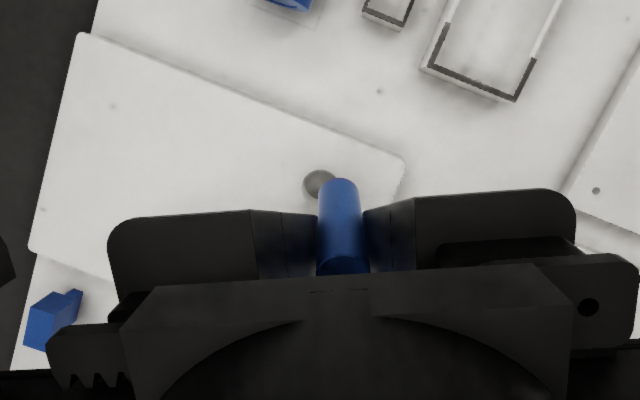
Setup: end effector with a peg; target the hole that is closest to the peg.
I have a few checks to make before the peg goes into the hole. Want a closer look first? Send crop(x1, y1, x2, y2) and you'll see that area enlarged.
crop(270, 130, 460, 320)
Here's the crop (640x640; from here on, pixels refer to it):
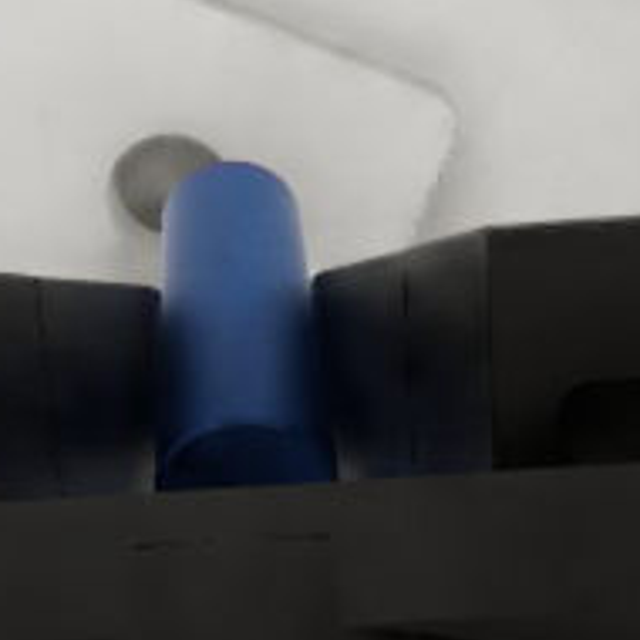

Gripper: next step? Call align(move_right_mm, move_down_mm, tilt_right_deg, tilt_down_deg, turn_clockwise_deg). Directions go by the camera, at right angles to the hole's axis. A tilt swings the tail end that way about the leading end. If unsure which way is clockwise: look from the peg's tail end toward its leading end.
align(-8.4, 2.0, -2, -15, 0)

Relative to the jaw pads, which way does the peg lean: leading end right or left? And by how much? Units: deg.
0°

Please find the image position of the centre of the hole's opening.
(169, 197)

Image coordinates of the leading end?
(231, 220)

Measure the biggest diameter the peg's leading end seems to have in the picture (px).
138

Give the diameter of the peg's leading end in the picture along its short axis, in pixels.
121

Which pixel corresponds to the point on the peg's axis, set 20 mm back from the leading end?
(233, 310)

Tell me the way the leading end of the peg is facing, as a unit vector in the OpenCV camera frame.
[0.02, -0.48, 0.88]

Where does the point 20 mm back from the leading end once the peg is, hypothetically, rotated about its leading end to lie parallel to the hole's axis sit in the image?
(229, 263)

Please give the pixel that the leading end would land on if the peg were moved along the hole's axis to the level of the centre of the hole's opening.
(233, 183)
